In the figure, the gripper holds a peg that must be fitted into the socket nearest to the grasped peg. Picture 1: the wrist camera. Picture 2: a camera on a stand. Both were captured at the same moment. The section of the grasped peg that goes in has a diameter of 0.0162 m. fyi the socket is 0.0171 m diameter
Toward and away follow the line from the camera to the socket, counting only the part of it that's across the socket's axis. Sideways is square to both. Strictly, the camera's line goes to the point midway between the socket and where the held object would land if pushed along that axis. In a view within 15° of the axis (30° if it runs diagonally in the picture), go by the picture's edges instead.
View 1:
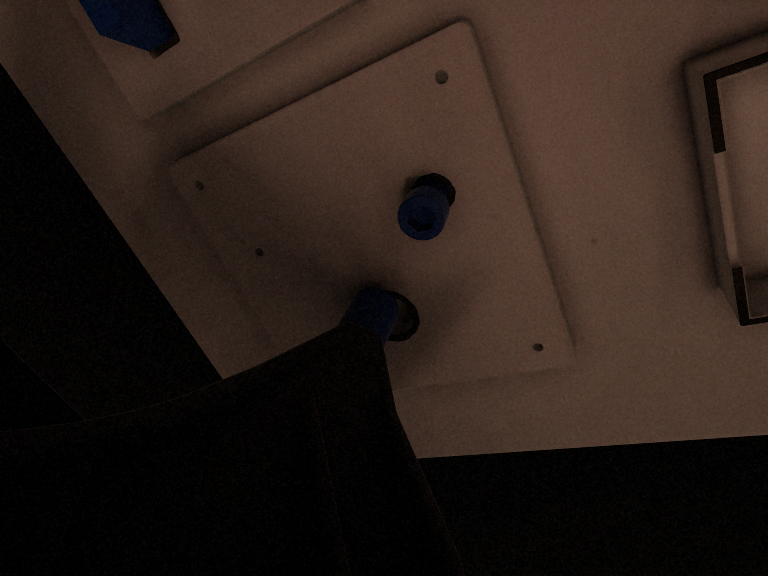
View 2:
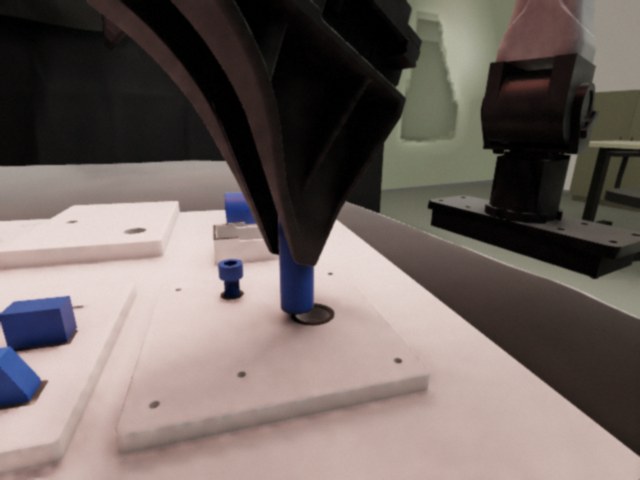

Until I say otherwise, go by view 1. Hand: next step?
Move the peg 5.8 mm right and 5.2 mm away from the camera. Then slide it straight in.
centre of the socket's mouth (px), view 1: [389, 316]
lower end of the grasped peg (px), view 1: [376, 306]
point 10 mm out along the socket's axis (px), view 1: [381, 333]
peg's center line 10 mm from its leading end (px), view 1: [367, 322]
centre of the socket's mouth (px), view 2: [312, 313]
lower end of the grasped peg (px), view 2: [297, 307]
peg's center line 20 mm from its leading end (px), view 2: [296, 268]
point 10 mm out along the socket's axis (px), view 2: [312, 295]
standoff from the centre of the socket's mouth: 4.9 mm
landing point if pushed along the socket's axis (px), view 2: [297, 315]
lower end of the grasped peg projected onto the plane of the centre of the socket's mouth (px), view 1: [380, 298]
